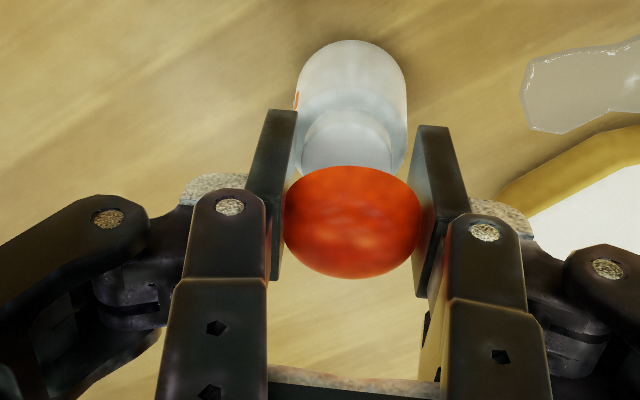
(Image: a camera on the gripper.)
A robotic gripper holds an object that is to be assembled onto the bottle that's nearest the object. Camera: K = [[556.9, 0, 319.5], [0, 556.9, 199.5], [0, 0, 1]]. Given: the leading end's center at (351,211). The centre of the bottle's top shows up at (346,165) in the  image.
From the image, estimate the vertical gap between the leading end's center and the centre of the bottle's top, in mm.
17.2 mm

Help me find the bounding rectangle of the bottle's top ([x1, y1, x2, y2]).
[300, 122, 392, 204]

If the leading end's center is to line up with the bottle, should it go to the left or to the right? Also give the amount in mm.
Left, 1.7 mm

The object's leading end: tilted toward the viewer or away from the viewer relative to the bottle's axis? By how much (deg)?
Toward, 20°

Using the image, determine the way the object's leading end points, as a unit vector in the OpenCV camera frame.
[0.08, -0.77, 0.63]

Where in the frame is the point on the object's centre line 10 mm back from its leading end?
(348,249)

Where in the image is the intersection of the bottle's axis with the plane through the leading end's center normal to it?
(343,202)

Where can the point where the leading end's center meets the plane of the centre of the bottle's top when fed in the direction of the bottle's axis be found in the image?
(352,174)

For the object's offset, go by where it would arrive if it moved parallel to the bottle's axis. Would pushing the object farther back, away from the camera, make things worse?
Yes

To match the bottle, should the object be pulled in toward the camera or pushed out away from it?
Pulled in
